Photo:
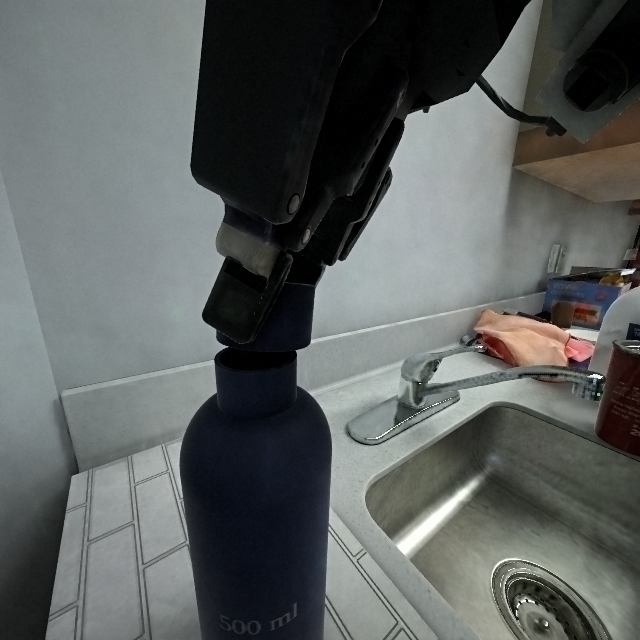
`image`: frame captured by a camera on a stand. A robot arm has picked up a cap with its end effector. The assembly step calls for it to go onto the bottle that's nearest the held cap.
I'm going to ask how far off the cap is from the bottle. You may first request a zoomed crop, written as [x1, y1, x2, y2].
[180, 230, 370, 420]
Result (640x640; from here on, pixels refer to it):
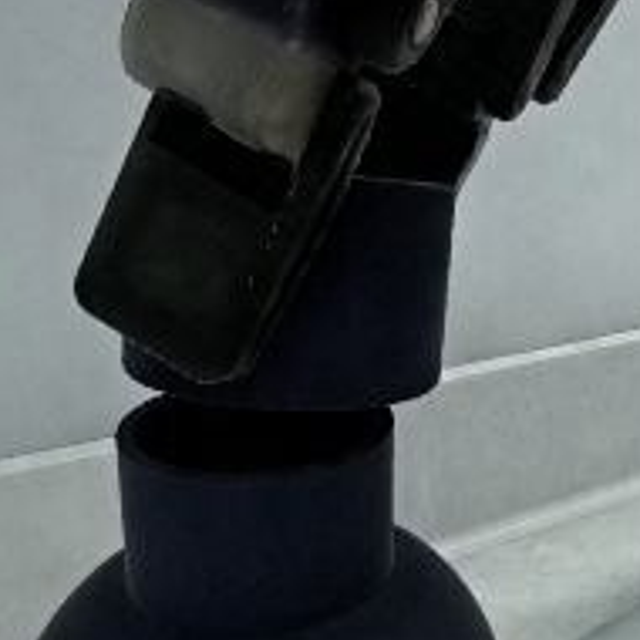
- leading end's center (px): (285, 372)
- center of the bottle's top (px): (258, 420)
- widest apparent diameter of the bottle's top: 280 px
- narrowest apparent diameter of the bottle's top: 104 px
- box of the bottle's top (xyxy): [114, 374, 393, 480]
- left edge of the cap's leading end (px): (122, 366)
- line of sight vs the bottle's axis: 68°
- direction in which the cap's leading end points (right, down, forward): [-0.09, 0.99, 0.13]
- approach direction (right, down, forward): [-0.03, 0.96, 0.26]
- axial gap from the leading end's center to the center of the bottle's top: 6 mm
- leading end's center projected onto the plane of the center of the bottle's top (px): (287, 411)

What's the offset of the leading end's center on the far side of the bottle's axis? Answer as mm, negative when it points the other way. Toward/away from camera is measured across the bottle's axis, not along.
3

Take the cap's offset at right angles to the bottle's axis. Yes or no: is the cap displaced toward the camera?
No

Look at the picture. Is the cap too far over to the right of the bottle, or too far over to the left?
right

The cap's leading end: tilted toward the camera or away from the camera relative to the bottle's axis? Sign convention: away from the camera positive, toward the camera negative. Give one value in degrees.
-7

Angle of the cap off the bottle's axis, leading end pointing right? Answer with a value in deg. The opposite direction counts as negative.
-5

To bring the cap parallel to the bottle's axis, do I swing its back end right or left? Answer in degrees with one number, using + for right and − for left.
-5
